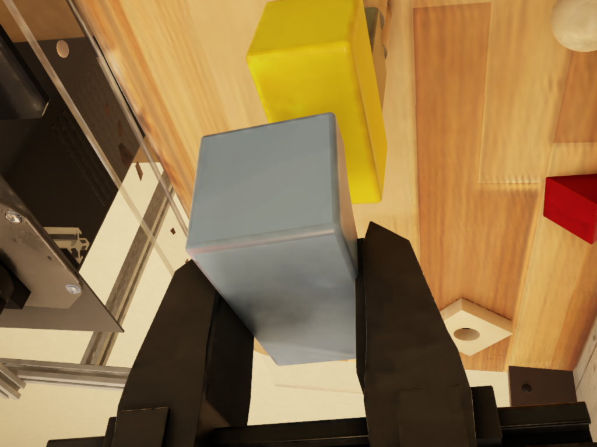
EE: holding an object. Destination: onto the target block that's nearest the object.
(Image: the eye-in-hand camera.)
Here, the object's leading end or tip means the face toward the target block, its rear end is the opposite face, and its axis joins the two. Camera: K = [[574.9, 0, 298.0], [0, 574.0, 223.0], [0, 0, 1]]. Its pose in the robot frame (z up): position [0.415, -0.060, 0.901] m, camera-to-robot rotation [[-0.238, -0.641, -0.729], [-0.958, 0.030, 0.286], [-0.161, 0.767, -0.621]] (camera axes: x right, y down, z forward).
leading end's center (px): (301, 205)
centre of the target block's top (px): (319, 139)
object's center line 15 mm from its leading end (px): (301, 257)
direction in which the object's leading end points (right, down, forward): [0.00, -0.82, 0.57]

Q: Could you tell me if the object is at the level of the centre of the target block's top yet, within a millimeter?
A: no
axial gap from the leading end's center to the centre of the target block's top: 33 mm
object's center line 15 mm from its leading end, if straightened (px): (291, 253)
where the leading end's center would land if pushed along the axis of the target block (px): (319, 119)

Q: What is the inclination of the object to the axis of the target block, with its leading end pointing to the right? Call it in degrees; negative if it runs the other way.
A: -10

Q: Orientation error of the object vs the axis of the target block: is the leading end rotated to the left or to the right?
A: left

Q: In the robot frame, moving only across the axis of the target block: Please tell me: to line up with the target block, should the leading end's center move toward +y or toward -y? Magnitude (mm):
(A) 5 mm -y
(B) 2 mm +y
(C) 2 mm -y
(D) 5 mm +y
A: B

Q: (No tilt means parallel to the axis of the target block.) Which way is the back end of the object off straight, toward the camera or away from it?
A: Away from the camera, by 3°.

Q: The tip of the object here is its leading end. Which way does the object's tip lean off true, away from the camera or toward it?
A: Toward

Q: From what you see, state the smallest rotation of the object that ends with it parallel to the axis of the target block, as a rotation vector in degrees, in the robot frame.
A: [-8, 6, 0]

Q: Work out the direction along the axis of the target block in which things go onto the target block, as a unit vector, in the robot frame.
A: [0.00, 0.00, -1.00]

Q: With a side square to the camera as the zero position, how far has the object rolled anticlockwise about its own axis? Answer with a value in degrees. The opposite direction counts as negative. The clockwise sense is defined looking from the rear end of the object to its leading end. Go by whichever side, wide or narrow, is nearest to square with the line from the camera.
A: 15

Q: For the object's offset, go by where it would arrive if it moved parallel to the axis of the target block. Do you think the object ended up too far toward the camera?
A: Yes

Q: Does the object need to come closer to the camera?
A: No.
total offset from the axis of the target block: 8 mm
